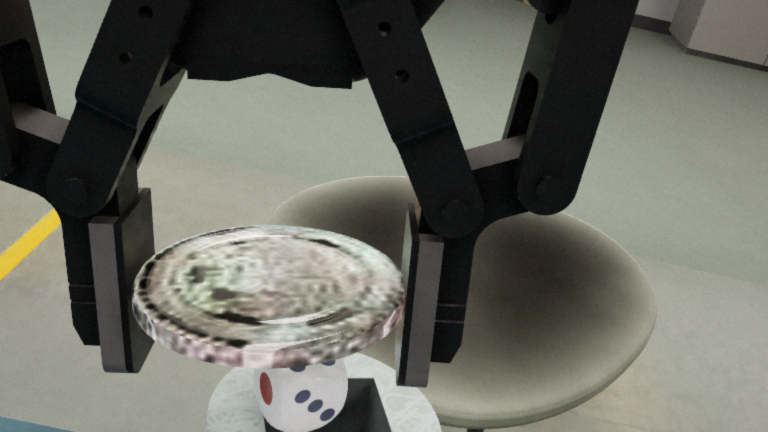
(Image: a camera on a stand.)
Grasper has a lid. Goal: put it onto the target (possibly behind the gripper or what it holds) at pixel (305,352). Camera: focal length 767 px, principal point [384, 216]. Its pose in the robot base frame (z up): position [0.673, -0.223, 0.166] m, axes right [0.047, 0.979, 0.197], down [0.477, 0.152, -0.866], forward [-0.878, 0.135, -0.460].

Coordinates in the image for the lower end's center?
[272, 292]
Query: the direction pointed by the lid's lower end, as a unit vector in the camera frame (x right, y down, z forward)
[-0.06, 0.92, 0.38]
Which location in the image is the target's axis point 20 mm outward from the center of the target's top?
[319, 282]
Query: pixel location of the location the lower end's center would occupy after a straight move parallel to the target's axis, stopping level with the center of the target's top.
[263, 345]
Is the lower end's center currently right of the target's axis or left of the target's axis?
Left
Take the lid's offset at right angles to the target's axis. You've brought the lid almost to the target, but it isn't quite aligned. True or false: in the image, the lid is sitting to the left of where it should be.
True
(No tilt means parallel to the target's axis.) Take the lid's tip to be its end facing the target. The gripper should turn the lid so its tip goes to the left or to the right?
So the tip goes to the left.
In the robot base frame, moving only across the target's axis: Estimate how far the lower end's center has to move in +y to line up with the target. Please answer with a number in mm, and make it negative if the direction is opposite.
10
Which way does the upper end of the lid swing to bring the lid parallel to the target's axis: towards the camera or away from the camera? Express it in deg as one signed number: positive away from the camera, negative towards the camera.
-5.5
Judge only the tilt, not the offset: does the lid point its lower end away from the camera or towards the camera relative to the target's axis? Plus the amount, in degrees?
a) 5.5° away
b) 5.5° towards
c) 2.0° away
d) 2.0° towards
b
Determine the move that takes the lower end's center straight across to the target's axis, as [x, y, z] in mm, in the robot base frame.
[0.7, 9.7, 0.0]
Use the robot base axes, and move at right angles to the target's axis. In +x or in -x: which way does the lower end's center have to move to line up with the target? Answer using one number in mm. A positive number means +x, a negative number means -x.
1
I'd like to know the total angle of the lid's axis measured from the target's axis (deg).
9.4
